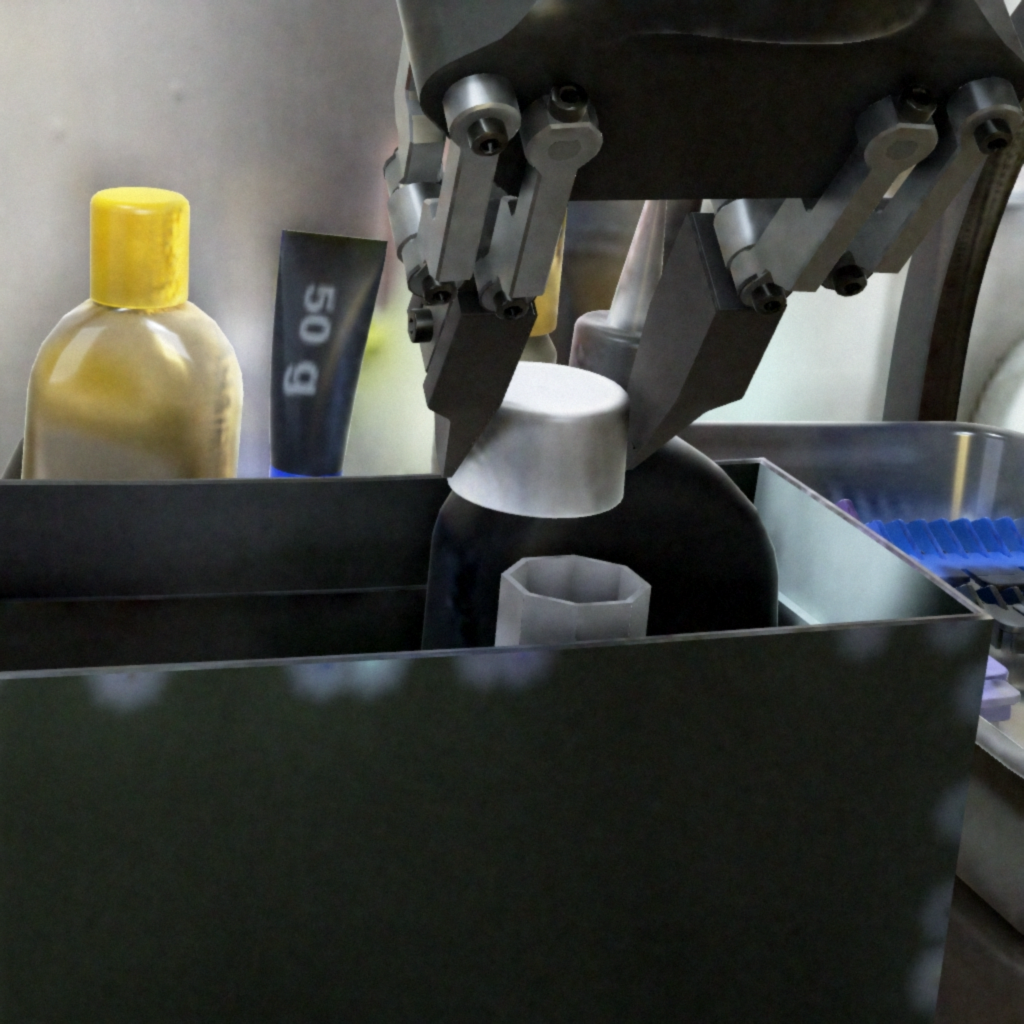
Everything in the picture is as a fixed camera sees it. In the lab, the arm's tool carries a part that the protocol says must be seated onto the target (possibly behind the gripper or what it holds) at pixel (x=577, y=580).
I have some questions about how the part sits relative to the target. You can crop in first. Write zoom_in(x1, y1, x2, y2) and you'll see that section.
zoom_in(290, 360, 700, 770)
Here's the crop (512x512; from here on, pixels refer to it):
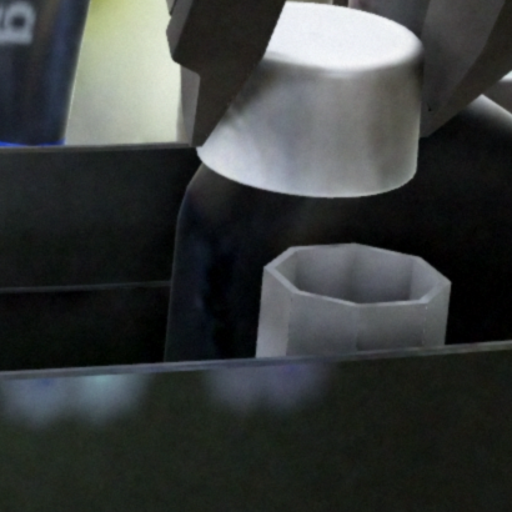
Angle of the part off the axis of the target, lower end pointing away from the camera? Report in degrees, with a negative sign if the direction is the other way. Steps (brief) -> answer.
If it were straight, the part would be seen about 72° from end-on
It's seen about 70° from end-on
Its top leans 72 - 70 = 2° toward the camera, so its lower end points away from the camera
So: 2
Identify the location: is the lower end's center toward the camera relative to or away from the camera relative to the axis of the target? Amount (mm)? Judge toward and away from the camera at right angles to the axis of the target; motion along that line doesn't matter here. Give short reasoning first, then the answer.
Lower end at (306, 159), target at (359, 274)
Gap along the axis ≈ 17.1 mm
Pushed straight on, it lands at (296, 269)
Its miss has a component of 1.3 px toward the camera
Scale that way ≈ 2.32 px/mm
Offset = 1.3 / 2.32 = 0.6 mm
So: 0.6 mm toward
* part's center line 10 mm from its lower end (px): (312, 94)
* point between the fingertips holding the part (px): (296, 120)
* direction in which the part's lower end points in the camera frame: [-0.08, 0.93, 0.35]
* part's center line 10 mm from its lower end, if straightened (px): (312, 93)
